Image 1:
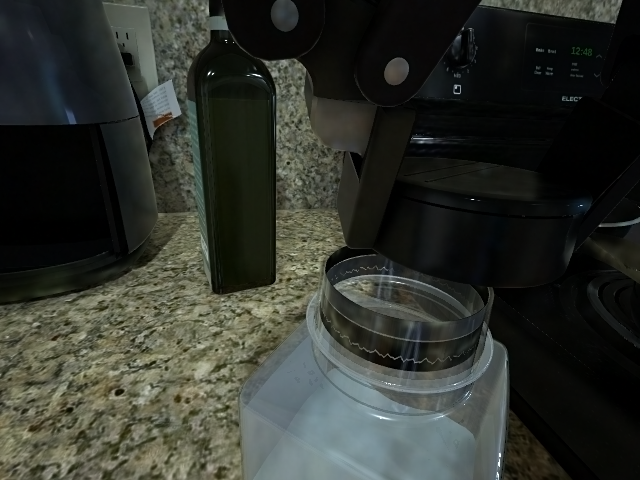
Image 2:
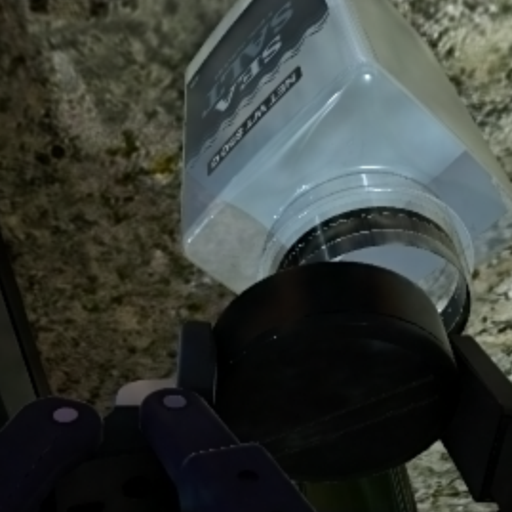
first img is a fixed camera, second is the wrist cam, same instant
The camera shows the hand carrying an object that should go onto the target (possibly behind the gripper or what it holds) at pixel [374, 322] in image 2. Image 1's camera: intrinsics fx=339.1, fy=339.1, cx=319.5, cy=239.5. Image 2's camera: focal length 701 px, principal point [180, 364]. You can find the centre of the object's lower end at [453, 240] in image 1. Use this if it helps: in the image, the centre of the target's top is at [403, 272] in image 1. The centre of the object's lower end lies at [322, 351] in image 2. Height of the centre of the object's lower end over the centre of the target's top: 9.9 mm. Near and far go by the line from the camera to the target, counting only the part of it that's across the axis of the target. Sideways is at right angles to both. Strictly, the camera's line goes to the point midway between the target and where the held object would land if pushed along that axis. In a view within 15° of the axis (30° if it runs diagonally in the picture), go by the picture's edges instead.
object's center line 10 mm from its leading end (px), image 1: [460, 206]
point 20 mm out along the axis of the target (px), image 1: [415, 207]
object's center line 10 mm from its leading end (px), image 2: [327, 382]
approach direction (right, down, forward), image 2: [0.02, -0.71, 0.71]
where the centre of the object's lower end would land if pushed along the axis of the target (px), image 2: [317, 323]
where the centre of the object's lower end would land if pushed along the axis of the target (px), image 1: [446, 270]
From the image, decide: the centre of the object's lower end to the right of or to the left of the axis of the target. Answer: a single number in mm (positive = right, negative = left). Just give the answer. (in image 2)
-13.3
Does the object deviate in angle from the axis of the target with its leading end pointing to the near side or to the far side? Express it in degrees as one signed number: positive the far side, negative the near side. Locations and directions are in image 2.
-1
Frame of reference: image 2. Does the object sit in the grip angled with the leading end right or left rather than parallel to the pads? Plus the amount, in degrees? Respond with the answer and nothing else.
1° left
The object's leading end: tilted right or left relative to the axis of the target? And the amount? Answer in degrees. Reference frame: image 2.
1° right
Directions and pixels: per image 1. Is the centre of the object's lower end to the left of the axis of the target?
no
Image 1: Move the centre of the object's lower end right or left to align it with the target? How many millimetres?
11.6 mm left
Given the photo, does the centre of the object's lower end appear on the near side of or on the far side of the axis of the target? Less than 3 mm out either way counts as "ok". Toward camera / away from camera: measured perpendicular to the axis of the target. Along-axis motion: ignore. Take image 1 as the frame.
far side
